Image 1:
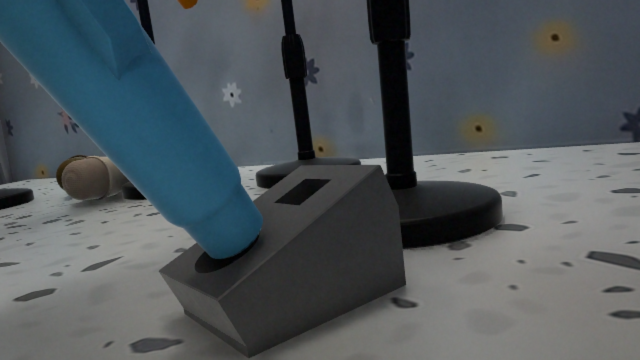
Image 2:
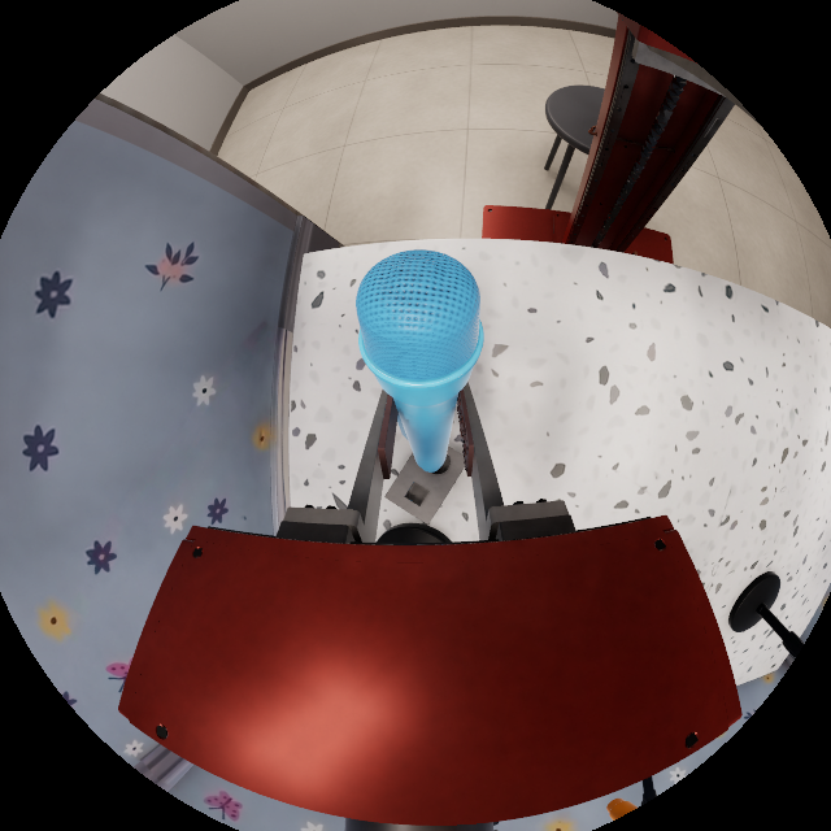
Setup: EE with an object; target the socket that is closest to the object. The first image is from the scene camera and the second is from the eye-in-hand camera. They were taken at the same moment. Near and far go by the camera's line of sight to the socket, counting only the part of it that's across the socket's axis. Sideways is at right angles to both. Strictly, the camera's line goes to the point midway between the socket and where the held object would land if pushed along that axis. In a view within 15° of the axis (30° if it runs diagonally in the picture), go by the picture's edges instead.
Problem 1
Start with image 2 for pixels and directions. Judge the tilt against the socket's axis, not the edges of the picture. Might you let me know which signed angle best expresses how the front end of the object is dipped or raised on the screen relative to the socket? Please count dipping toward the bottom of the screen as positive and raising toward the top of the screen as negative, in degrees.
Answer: +11°
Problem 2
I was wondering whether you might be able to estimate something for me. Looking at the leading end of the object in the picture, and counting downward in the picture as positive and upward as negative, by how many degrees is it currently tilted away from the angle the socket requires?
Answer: +11°
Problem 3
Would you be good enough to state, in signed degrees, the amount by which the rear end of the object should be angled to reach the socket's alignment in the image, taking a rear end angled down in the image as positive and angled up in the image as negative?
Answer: +11°
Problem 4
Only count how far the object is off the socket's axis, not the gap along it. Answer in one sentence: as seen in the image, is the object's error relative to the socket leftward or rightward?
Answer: Its error is leftward.
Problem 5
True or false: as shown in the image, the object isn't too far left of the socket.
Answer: False
